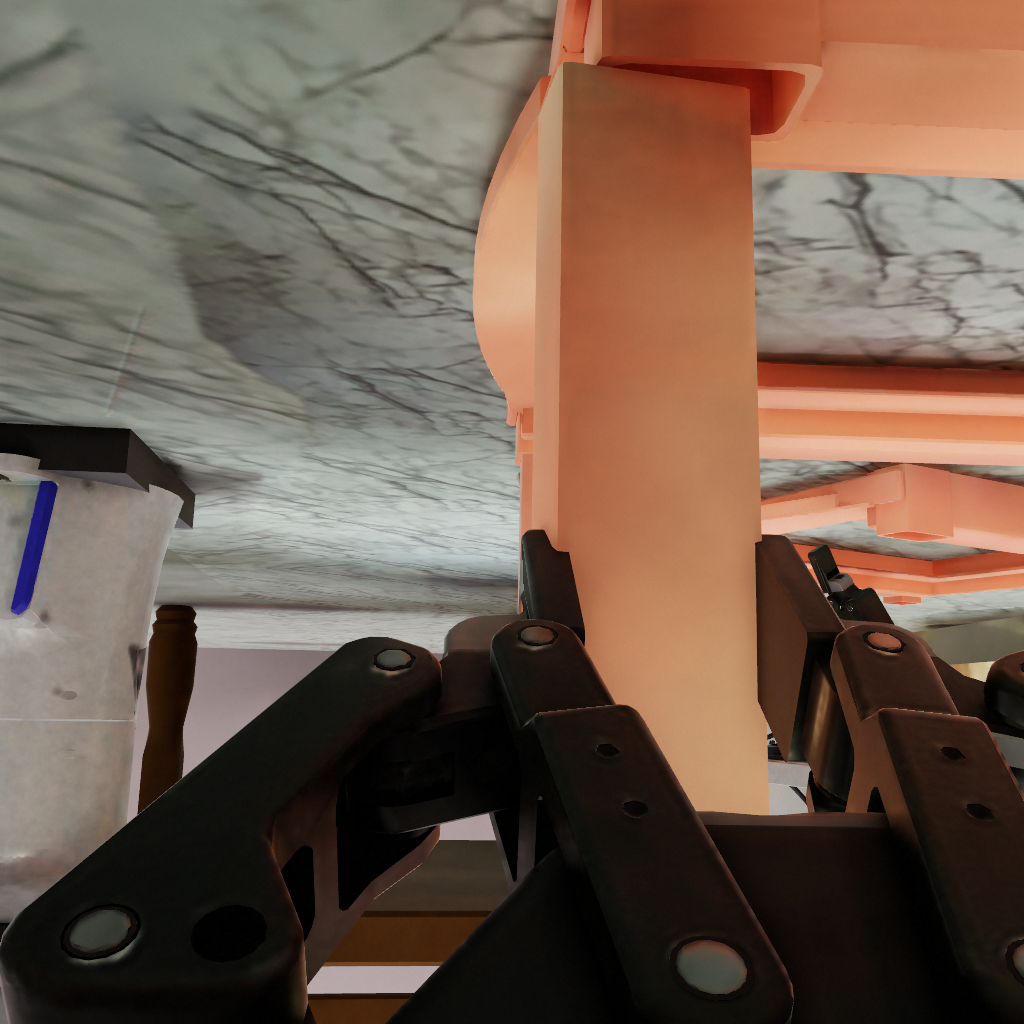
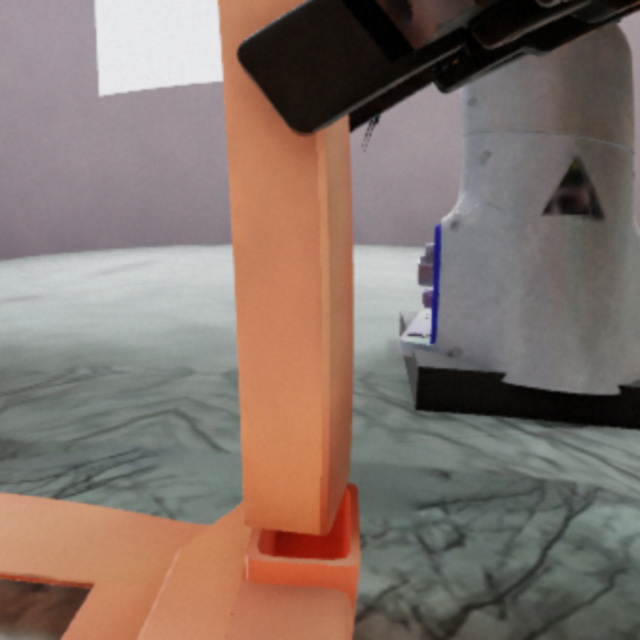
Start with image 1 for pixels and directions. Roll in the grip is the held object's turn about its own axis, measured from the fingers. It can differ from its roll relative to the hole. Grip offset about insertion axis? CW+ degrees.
+8.8°
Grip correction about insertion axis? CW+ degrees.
-8.8°
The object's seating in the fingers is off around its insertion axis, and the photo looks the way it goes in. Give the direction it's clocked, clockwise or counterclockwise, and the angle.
clockwise, 8.8°
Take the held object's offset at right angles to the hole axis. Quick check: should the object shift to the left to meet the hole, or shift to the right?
It should shift to the right.
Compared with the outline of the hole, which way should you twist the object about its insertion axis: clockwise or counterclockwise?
Twist it counterclockwise.
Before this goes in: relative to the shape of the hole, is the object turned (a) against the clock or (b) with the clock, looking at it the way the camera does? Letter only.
b
